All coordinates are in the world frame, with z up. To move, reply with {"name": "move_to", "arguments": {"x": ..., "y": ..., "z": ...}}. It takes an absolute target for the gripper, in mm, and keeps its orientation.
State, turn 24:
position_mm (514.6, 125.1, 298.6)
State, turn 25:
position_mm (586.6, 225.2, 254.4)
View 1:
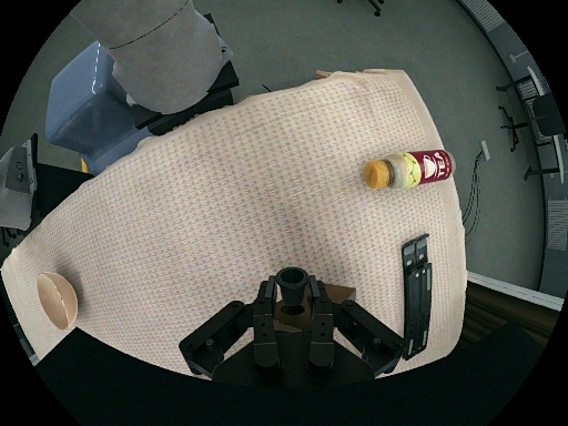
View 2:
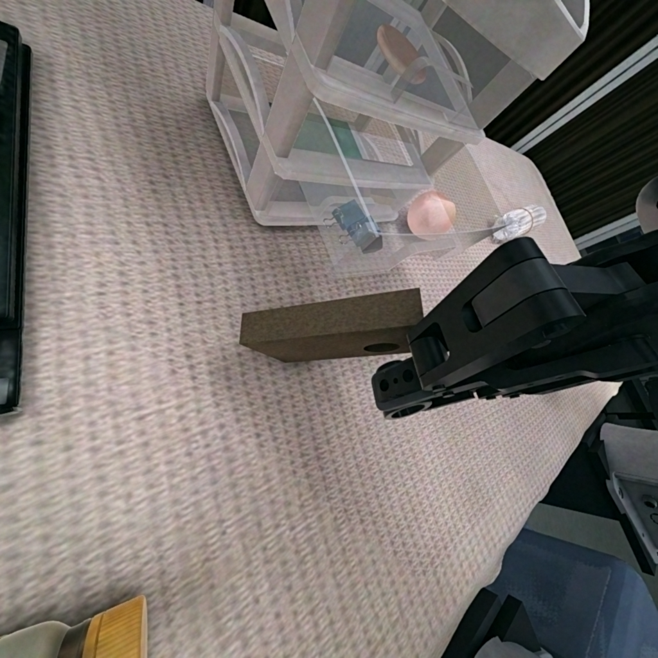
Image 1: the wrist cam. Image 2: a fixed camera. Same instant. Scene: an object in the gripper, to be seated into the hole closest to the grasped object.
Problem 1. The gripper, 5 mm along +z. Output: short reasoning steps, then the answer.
Now at (586.6, 225.2, 254.4)
Move by (0.0, 0.0, 5.0)
x: 586.6 + 0.0 = 586.6
y: 225.2 + 0.0 = 225.2
z: 254.4 + 5.0 = 259.4
Answer: {"name": "move_to", "arguments": {"x": 586.6, "y": 225.2, "z": 259.4}}
